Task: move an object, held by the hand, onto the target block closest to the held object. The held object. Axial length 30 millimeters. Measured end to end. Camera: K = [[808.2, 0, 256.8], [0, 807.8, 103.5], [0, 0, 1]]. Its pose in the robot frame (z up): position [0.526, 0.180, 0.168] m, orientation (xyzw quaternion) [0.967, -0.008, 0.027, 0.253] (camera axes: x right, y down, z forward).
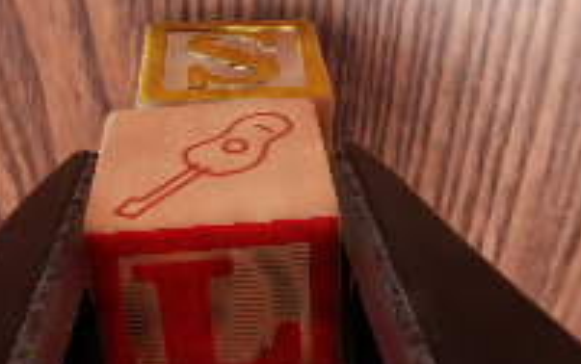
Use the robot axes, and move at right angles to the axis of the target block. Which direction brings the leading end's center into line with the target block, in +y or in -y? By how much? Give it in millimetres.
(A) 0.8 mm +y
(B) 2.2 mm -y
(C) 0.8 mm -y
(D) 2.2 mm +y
C
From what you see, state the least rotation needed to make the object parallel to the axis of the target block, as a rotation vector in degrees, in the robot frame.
[1, 0, 0]
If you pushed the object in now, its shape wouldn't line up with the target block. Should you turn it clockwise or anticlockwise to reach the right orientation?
Turn it clockwise.
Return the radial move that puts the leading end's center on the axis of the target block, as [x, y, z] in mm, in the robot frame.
[3.2, -0.8, 0.0]
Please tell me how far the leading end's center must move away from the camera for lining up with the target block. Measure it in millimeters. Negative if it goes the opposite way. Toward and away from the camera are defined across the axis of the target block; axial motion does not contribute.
0.9
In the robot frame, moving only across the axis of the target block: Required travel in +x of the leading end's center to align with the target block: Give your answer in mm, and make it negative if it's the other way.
3.2
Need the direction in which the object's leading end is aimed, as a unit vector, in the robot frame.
[0.00, -0.02, -1.00]
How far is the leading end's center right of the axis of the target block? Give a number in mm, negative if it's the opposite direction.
-3.2
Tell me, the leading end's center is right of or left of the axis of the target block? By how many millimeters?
3.2 mm left
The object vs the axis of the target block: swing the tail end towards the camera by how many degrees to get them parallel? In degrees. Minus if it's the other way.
-1
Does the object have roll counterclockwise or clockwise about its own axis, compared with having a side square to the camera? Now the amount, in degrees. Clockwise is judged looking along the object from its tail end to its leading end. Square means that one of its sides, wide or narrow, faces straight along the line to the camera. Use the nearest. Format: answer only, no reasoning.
3 deg counterclockwise
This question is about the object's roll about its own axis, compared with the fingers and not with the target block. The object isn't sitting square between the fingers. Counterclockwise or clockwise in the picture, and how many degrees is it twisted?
Counterclockwise, 2°
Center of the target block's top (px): (237, 182)
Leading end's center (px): (216, 185)
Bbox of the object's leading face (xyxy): [106, 93, 314, 268]
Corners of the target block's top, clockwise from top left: (133, 101), (336, 95), (328, 253), (147, 260)
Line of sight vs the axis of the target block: 35 deg
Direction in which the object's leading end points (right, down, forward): [-0.06, -0.47, 0.88]
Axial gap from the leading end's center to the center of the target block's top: 1.9 mm
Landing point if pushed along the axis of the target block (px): (216, 178)
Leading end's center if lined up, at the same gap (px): (237, 189)
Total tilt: 1 deg
